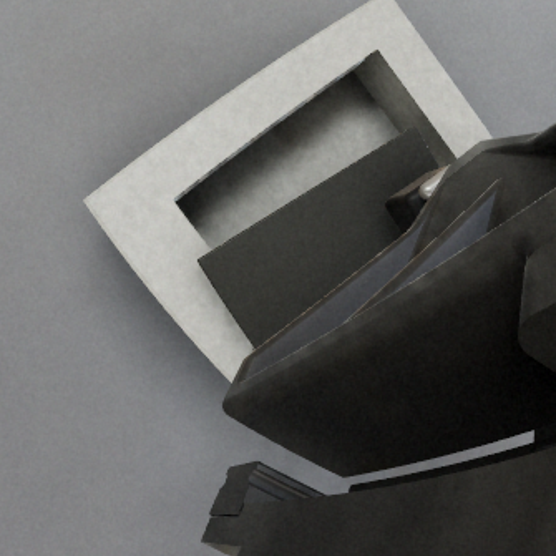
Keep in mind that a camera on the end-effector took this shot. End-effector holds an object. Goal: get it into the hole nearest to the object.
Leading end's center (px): (371, 284)
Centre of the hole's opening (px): (350, 208)
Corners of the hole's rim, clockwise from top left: (172, 199), (377, 48), (495, 211), (326, 381)
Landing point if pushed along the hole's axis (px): (367, 283)
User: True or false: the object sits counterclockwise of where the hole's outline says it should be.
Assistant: False.
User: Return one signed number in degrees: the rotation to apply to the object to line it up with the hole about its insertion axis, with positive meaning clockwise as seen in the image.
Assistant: -8
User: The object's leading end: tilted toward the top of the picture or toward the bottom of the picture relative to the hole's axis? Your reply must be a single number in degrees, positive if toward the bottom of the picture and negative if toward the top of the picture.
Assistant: 1
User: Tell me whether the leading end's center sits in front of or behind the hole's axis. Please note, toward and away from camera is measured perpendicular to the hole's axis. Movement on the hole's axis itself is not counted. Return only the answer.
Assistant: Behind
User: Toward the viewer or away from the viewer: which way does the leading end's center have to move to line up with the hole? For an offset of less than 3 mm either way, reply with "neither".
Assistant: Toward
